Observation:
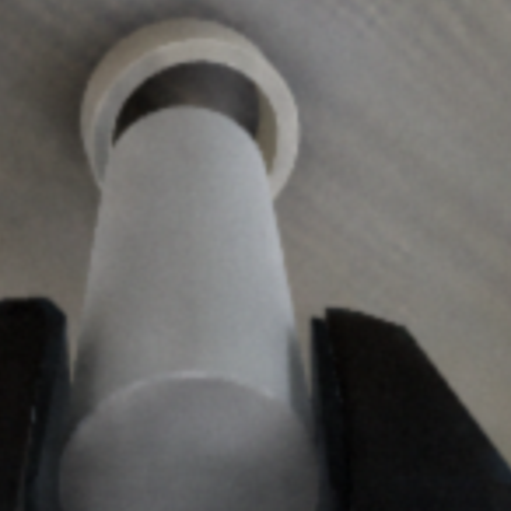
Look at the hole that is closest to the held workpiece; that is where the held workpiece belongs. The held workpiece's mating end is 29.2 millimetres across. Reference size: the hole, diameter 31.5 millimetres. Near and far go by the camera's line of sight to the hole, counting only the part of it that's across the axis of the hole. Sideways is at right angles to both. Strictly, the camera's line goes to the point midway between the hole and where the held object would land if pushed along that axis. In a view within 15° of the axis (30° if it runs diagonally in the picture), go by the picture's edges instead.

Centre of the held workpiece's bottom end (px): [186, 182]
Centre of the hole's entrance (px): [197, 144]
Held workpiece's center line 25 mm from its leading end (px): [186, 240]
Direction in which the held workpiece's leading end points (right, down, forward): [-0.08, -0.42, 0.90]
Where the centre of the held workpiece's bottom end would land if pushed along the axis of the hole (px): [173, 155]

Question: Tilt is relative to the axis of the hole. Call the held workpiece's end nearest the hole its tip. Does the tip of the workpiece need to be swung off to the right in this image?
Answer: No.

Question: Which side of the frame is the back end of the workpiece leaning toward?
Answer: Left

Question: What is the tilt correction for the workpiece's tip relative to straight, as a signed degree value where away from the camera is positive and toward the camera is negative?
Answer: -5°

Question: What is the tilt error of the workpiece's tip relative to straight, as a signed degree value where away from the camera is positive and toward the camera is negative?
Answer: +5°
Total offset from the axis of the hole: 5.1 mm
